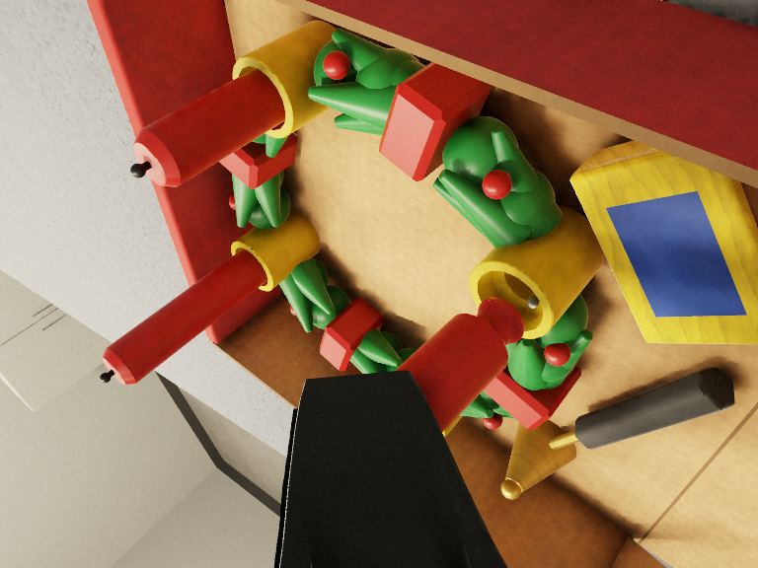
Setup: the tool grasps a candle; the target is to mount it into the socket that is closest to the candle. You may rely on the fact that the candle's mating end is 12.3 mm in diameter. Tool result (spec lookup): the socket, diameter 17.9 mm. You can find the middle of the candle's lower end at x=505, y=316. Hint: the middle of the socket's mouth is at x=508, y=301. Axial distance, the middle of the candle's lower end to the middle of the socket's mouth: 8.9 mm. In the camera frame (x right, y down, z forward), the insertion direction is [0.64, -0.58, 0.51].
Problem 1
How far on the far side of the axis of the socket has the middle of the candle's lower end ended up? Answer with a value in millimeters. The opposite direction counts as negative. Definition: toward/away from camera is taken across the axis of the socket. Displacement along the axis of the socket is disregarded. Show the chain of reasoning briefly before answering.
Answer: Leading end at x=505, y=316, socket at x=508, y=301
Gap along the axis ≈ 8.9 mm
Pushed straight in, it lands at x=524, y=294
Its miss has a component of 16.0 px closer to the camera
Scale that way ≈ 2.58 px/mm
Offset = 16.0 / 2.58 = 6.2 mm
=> -6.2
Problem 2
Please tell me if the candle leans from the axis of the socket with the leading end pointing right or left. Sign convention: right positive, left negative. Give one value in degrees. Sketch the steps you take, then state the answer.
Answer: Leading end at x=505, y=316
20 mm back along its center line: x=450, y=369
If it were straight, that would be at x=455, y=372
The difference has a component of 5.5 px left
At about 4.69 px/mm, that's 5.5 / 4.69 = 1.2 mm
Its tail end leans asin(1.2 / 20) = 3° that way, so its leading end points right
=> 3
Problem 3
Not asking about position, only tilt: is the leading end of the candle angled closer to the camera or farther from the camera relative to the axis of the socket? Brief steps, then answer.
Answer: Leading end at x=505, y=316
20 mm back along its center line: x=450, y=369
If it were straight, that would be at x=455, y=372
The difference has a component of 1.4 px farther from the camera
At about 2.3 px/mm, that's 1.4 / 2.3 = 0.6 mm
Its tail end leans asin(0.6 / 20) = 2° that way, so its leading end points closer to the camera
=> closer
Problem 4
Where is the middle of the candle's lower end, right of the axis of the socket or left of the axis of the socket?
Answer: right
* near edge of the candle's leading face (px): x=515, y=304
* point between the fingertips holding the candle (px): x=349, y=413
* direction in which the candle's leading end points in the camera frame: [0.69, -0.55, 0.47]
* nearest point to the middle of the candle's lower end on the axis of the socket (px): x=489, y=323
